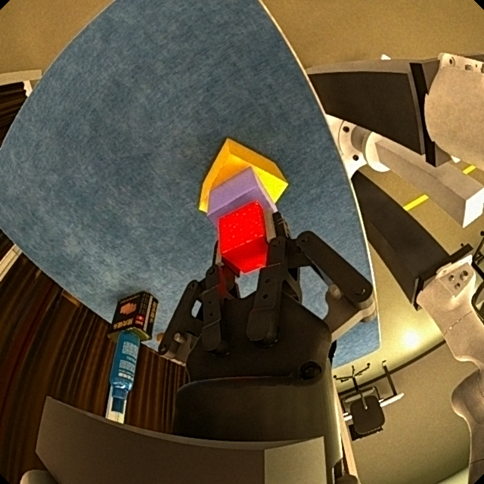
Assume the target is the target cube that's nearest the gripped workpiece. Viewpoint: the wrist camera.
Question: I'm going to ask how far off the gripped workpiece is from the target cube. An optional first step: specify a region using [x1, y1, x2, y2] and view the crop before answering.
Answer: [170, 160, 300, 290]
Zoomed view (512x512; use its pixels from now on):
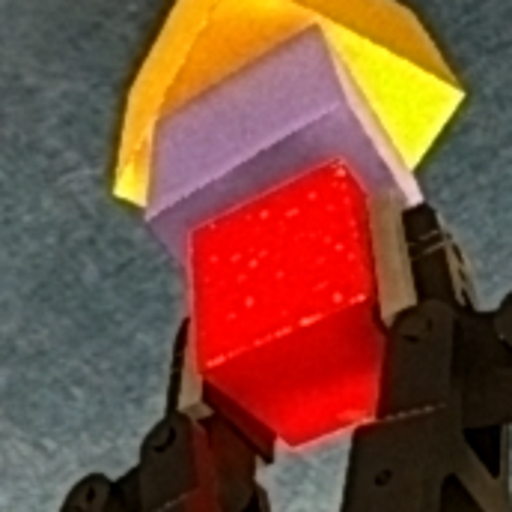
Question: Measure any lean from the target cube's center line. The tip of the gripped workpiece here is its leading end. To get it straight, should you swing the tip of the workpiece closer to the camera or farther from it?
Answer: farther
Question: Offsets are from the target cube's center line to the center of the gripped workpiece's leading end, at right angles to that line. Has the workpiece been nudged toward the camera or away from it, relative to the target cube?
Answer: Toward it
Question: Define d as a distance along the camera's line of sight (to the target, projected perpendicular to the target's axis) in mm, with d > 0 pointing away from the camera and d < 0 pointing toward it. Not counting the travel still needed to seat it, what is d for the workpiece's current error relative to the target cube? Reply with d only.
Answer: -5.3
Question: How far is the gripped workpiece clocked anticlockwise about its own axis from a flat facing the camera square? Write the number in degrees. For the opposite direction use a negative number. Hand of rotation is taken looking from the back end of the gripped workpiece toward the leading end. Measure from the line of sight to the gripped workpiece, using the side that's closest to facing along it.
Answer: 23
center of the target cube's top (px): [303, 246]
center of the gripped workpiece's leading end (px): [305, 244]
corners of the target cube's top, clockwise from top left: [141, 221], [346, 98], [453, 271], [267, 369]
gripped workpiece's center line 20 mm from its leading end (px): [316, 319]
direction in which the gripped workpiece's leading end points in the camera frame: [-0.09, -0.78, 0.62]
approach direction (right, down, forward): [-0.08, -0.61, 0.79]
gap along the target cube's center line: 7.3 mm
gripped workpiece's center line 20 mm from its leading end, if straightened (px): [316, 301]
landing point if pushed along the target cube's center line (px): [301, 225]
